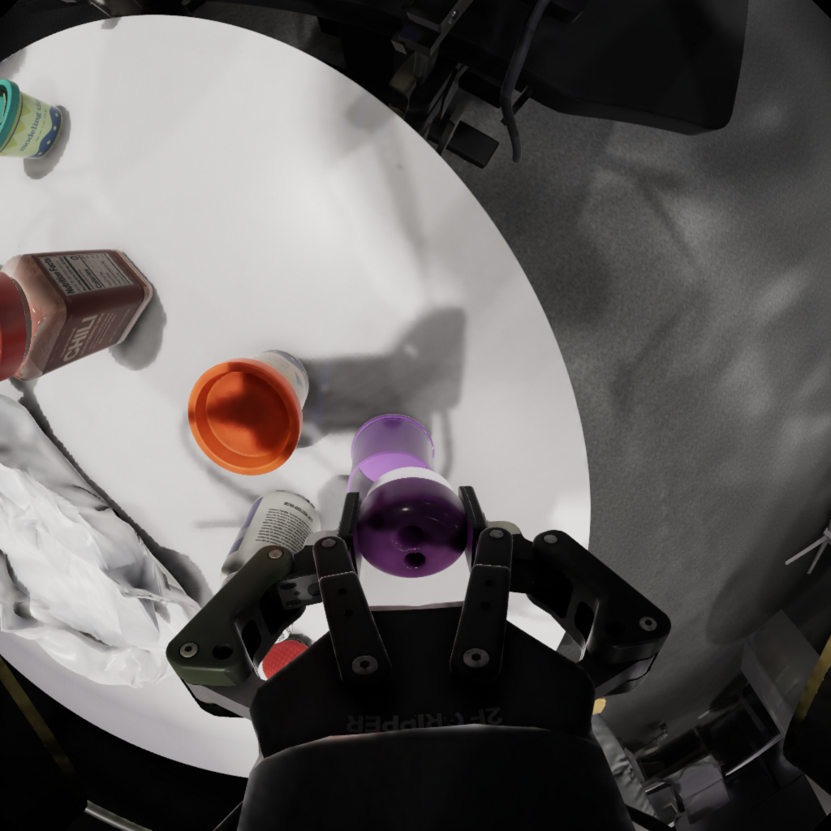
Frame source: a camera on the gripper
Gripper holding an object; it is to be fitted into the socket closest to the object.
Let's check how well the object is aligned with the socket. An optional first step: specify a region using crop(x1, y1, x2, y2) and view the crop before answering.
crop(290, 390, 500, 600)
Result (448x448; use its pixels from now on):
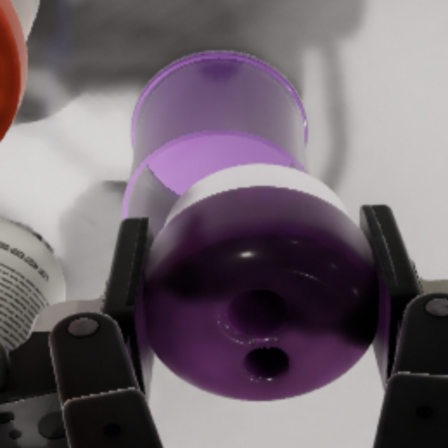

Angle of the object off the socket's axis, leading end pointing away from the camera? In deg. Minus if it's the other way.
-4

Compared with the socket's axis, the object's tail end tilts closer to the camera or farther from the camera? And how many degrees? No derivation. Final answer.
farther, 4°

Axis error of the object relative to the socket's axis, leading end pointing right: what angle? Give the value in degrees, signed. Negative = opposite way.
+1

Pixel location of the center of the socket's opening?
(220, 218)

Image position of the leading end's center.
(258, 243)

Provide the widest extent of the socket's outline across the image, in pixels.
186 px

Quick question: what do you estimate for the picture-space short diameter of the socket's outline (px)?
156 px

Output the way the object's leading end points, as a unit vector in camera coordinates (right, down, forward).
[-0.04, -0.43, 0.90]

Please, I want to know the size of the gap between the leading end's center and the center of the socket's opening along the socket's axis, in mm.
10.1 mm

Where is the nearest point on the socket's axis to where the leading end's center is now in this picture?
(221, 243)

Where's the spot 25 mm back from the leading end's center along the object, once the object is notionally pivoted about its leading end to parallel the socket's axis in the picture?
(264, 318)

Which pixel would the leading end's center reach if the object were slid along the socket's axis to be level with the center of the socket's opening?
(255, 217)
